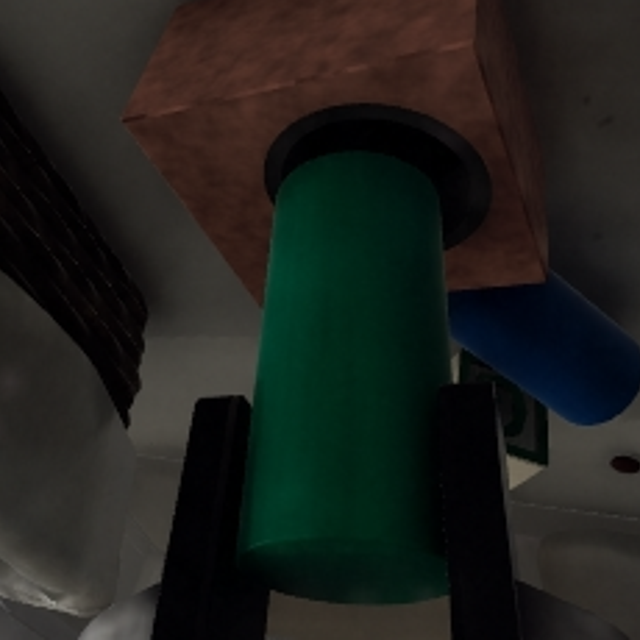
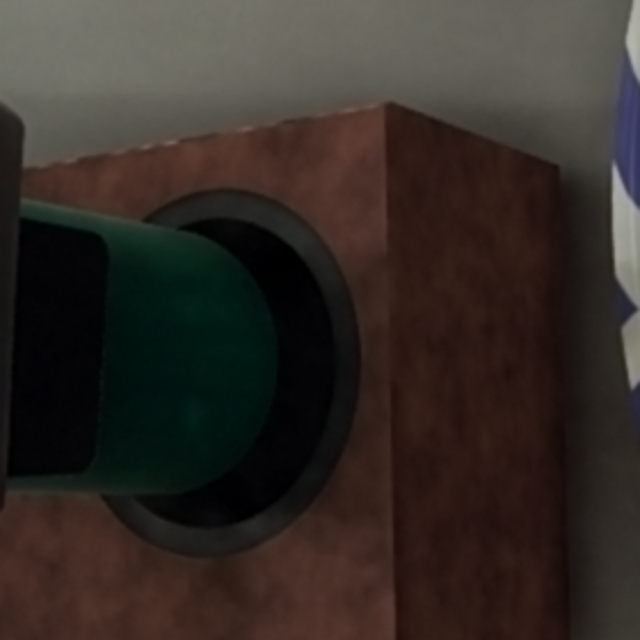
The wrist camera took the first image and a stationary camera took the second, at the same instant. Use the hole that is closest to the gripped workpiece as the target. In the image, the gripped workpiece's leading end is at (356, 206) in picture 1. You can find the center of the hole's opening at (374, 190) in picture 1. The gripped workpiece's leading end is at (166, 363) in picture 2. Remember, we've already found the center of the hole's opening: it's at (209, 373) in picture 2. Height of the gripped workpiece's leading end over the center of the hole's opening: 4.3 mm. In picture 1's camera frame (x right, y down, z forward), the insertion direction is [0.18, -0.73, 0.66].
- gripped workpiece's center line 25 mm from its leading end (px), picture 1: (354, 330)
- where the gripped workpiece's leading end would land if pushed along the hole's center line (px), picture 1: (360, 189)
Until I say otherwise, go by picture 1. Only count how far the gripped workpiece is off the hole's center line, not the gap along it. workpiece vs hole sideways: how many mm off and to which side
2.6 mm, left
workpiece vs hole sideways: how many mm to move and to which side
2.6 mm, right
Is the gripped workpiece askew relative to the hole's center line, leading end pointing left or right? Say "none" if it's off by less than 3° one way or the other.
left
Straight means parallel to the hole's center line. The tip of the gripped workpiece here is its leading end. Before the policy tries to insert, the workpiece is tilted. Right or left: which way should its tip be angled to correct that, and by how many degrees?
Right, 7 degrees
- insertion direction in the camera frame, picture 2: [0.50, 0.02, 0.87]
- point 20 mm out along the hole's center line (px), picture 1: (360, 280)
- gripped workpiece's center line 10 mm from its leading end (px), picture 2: (112, 356)
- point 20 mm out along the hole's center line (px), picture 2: (85, 352)
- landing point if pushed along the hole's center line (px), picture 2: (191, 367)
